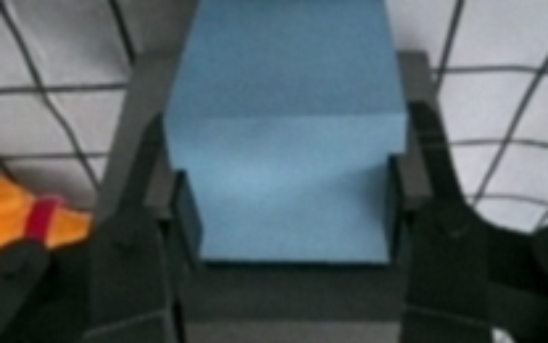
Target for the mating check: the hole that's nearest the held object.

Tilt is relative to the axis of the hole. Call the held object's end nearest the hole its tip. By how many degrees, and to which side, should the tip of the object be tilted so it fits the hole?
2° to the left
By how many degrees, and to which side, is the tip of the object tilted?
2° to the right
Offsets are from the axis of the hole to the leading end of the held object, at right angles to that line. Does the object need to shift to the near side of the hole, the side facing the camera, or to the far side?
far
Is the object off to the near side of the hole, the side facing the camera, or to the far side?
near
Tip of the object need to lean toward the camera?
No
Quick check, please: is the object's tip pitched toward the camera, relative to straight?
Yes
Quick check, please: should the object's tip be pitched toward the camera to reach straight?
No
